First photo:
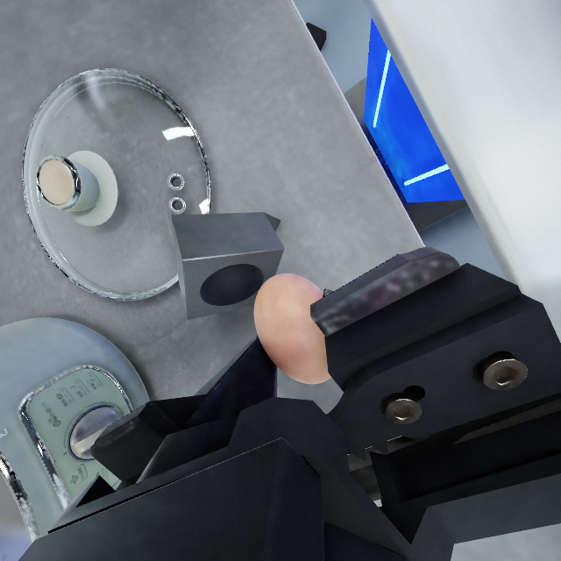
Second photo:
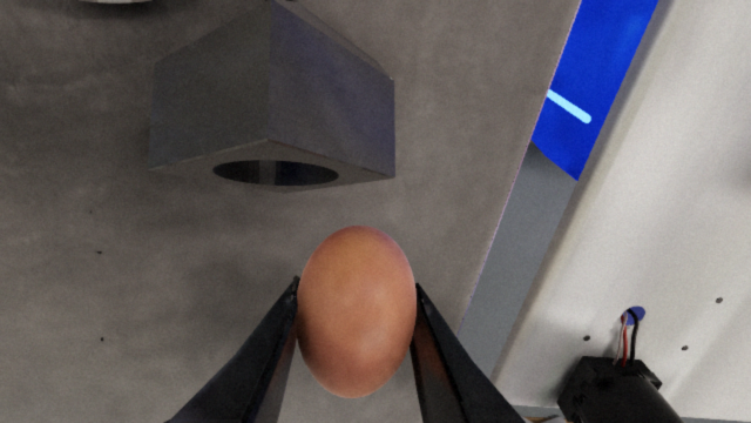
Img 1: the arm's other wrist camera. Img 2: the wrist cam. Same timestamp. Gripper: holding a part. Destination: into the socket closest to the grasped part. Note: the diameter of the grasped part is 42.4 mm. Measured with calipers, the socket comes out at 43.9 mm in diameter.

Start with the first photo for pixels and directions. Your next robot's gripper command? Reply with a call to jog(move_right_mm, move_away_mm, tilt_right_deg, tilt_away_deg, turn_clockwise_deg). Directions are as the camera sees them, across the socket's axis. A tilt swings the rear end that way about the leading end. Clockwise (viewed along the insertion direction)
jog(-24.7, 18.1, -1, -11, 0)
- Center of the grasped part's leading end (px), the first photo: (273, 278)
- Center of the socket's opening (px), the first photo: (233, 286)
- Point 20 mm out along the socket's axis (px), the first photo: (242, 311)
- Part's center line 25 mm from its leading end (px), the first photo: (293, 316)
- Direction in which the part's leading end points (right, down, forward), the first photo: [-0.43, -0.83, 0.35]
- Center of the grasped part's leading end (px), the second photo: (362, 225)
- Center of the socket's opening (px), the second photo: (278, 174)
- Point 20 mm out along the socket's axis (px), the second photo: (276, 230)
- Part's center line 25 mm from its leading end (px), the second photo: (357, 295)
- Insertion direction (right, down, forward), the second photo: [0.00, -0.99, 0.12]
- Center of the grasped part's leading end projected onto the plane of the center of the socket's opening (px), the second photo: (362, 173)
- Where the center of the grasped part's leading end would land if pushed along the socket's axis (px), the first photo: (262, 256)

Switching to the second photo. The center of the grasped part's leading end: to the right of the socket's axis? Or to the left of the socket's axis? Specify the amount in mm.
Right, 29.9 mm

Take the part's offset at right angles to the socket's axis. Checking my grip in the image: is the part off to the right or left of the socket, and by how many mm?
Right, 29.9 mm
